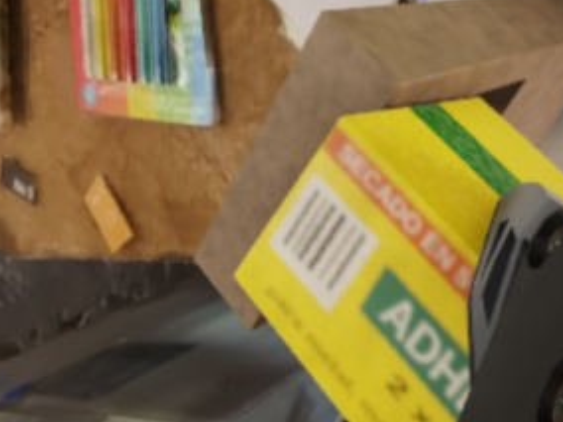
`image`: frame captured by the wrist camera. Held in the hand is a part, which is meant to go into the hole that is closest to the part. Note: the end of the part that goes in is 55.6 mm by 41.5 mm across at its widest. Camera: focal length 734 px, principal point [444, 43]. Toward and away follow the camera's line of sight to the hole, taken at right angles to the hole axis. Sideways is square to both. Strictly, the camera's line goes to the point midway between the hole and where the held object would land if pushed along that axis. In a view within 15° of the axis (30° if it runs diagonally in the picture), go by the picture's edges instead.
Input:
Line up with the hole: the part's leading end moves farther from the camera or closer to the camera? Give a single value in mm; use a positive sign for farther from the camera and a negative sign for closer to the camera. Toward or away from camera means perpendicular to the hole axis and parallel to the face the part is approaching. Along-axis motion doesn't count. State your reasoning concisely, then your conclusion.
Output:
Leading end at [367, 174], hole at [434, 158]
Gap along the axis ≈ 1.0 mm
Pushed straight in, it lands at [364, 170]
Its miss has a component of 40.8 px closer to the camera
Scale that way ≈ 1.29 px/mm
Offset = 40.8 / 1.29 = 31.6 mm
Final answer: 31.6
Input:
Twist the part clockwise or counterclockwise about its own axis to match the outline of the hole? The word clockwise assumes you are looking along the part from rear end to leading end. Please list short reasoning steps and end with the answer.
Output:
Across its leading end, its midline runs from [321, 242] to [416, 100]
Matched to the hole, that would run from [328, 239] to [410, 102]
So it's rolled about 7° clockwise
Final answer: counterclockwise
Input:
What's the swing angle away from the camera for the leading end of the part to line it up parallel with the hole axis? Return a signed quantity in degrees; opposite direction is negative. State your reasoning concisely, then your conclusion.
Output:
If it were straight, the part would be seen about 71° from end-on
It's seen about 70° from end-on
Its rear end leans 71 - 70 = 1° closer to the camera, so its leading end points farther from the camera
Final answer: -1
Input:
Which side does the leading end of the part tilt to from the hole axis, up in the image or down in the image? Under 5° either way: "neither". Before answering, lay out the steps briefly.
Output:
Leading end at [367, 174]
20 mm back along its center line: [431, 239]
If it were straight, that would be at [431, 239]
The difference has a component of 0.5 px up in the image
At about 4.94 px/mm, that's 0.5 / 4.94 = 0.1 mm
Its rear end leans asin(0.1 / 20) = 0° that way
Final answer: neither
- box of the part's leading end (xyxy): [230, 93, 475, 276]
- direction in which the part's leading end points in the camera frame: [-0.70, -0.60, 0.38]
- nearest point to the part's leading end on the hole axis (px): [436, 160]
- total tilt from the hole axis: 1°
